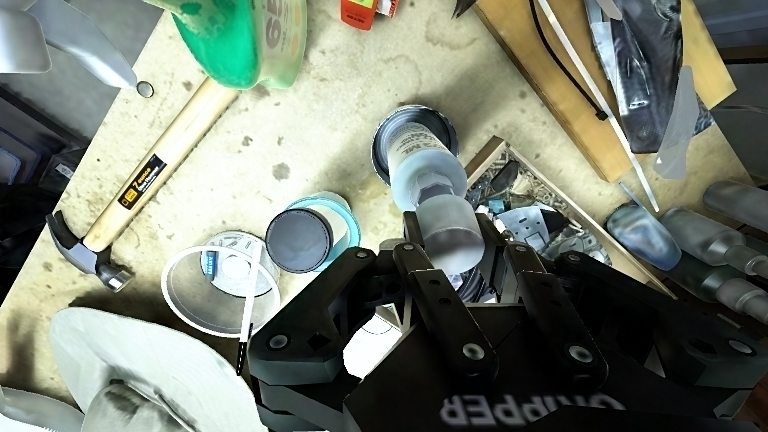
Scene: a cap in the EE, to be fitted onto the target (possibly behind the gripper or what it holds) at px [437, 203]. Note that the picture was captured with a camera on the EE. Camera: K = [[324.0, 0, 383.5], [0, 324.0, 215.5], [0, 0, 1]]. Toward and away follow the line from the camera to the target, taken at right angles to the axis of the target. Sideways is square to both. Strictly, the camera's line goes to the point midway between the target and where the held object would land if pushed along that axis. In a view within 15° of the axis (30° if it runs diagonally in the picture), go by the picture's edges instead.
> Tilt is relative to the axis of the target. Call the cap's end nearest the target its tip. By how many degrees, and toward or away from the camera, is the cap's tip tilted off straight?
15 degrees, toward the camera.

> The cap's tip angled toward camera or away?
toward

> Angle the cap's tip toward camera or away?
away

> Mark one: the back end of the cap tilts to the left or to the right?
left

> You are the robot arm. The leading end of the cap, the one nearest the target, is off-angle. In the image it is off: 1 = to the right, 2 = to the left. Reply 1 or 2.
1
